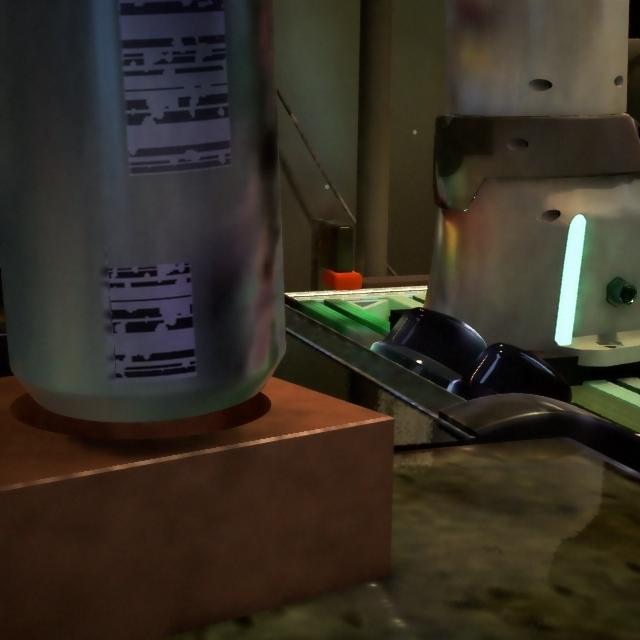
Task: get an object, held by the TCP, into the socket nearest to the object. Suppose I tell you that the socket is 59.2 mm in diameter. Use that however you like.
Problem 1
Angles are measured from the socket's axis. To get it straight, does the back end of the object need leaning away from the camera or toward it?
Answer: Away from the camera

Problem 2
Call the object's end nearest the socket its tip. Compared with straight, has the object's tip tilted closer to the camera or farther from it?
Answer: Farther from the camera.

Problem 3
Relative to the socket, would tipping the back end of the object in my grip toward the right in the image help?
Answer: Yes

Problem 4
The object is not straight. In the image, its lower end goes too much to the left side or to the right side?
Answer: right

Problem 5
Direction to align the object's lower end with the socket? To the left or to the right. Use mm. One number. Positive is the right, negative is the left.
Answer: -2.1

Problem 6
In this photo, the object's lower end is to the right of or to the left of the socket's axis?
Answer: right

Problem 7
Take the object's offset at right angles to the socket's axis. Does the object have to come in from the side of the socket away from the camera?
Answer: No

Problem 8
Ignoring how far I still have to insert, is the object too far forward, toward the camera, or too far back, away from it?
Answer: It's too far forward.

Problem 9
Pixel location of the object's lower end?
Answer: (151, 384)

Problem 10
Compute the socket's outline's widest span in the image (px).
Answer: 261

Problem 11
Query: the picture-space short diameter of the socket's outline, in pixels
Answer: 64

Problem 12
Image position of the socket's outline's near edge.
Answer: (141, 438)

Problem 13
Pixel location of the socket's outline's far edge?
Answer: (142, 374)

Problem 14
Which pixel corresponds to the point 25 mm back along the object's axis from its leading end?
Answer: (144, 269)

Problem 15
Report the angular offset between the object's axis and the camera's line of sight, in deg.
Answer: 73

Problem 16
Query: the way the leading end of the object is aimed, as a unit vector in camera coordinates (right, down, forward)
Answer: [0.03, 0.97, 0.26]

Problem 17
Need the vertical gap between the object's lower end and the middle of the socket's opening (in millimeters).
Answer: 10.1

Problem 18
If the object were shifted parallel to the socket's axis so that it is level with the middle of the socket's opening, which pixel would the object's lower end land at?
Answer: (152, 431)

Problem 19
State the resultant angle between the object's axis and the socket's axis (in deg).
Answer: 5
